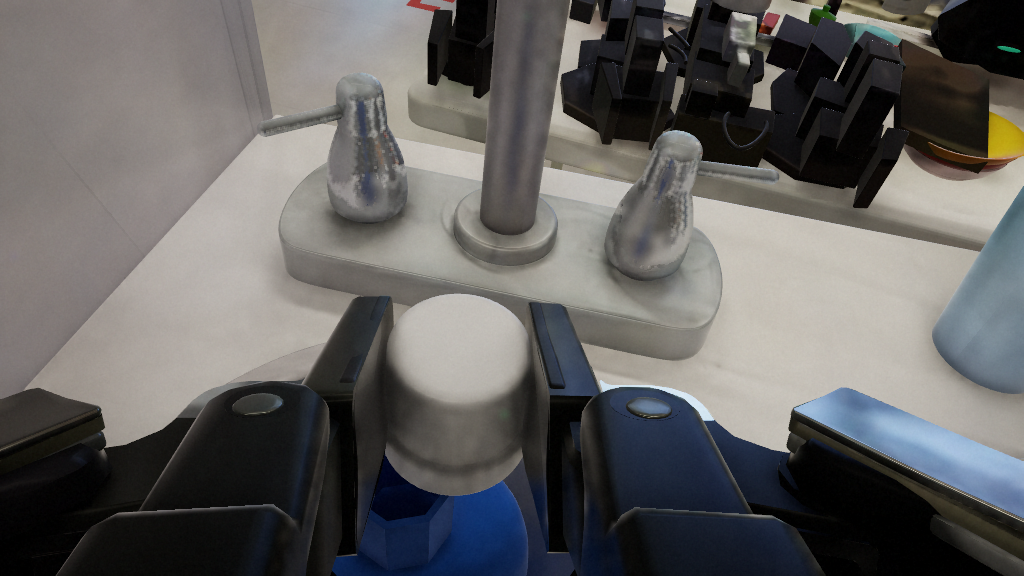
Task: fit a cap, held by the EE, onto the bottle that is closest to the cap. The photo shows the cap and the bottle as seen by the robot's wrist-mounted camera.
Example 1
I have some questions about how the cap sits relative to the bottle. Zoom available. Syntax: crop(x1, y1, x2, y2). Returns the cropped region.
crop(280, 196, 660, 576)
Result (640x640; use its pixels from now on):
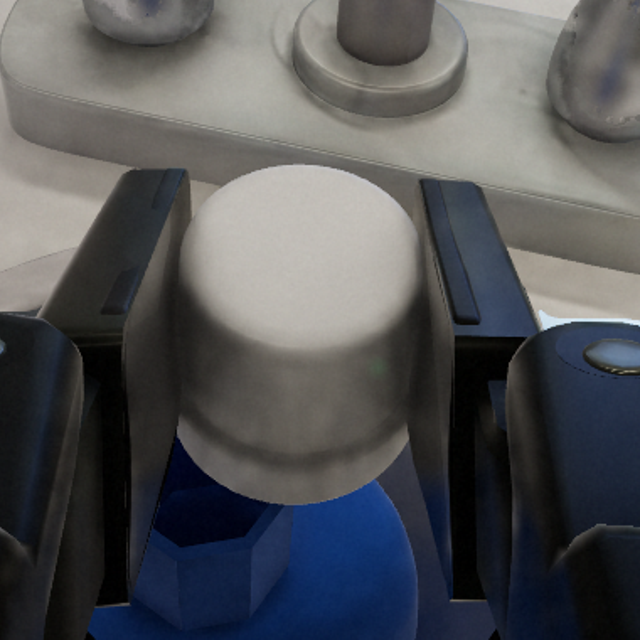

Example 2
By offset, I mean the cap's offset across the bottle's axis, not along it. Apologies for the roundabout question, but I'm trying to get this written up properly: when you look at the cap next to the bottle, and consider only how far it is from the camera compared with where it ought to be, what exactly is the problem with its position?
It's too far from the camera

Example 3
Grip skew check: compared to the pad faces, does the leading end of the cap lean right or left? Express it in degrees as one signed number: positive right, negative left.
-1

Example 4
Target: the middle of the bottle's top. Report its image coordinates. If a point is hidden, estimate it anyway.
(203, 472)

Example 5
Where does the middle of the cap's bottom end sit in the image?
(295, 389)

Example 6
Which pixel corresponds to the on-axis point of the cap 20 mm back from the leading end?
(302, 268)

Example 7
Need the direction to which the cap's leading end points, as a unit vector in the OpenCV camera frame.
[-0.10, 0.69, 0.72]

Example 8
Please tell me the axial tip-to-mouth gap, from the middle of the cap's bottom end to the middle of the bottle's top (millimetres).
14.2 mm

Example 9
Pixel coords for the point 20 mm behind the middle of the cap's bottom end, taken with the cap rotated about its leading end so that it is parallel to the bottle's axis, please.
(303, 266)

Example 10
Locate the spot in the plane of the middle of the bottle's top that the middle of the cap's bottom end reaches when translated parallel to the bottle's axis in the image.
(290, 458)
